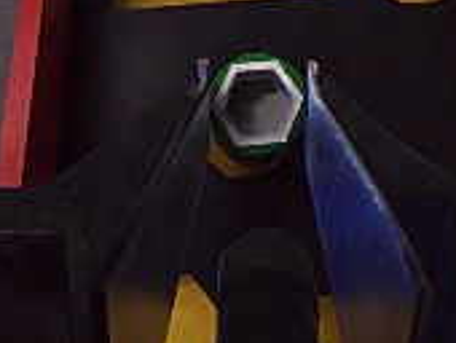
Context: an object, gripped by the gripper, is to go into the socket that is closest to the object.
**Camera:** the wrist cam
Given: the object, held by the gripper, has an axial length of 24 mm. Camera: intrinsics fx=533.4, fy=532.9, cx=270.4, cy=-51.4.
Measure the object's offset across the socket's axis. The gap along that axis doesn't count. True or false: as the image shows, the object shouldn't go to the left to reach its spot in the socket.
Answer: False
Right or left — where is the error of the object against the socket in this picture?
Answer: Right
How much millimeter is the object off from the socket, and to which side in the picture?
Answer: 3 mm to the right
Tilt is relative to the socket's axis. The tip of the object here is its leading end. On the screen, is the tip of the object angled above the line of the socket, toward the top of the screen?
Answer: Yes
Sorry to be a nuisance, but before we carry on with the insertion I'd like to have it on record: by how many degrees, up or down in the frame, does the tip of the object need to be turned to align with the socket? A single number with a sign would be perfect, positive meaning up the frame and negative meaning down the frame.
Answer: -5°
